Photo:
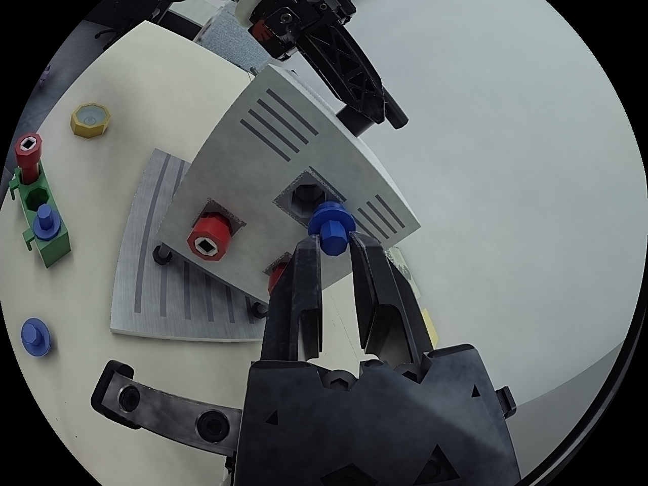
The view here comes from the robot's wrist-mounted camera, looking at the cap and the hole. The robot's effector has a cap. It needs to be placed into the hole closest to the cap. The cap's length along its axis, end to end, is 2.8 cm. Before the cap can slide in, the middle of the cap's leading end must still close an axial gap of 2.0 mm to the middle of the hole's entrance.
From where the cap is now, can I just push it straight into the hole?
No. Swing the cap's rear end 6° farther from the camera, pivoting on its leading end. Move the cap 11 mm left and 8 mm closer to the camera. Then push it straight in.
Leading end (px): [329, 214]
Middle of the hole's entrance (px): [308, 201]
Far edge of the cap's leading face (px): [330, 228]
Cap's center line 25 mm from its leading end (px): [333, 242]
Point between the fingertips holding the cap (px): [331, 238]
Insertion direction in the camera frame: [-0.04, -0.66, 0.75]
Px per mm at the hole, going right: 1.9
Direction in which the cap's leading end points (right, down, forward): [-0.05, -0.58, 0.81]
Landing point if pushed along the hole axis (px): [329, 212]
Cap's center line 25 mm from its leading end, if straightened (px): [333, 246]
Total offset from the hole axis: 14 mm
